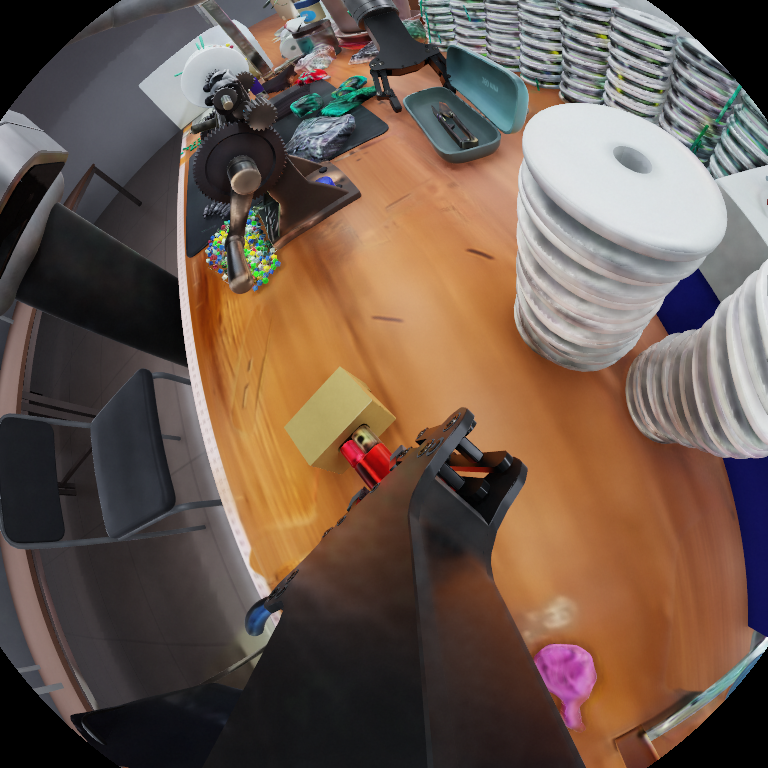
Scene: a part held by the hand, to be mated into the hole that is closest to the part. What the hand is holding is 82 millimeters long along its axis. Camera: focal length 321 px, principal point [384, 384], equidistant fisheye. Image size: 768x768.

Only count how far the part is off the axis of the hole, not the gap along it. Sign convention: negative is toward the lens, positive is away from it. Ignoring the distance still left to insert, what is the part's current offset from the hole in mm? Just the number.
-2.0
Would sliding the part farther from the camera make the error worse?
No
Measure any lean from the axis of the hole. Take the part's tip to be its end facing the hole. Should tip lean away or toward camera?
toward
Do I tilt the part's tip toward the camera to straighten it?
Yes.
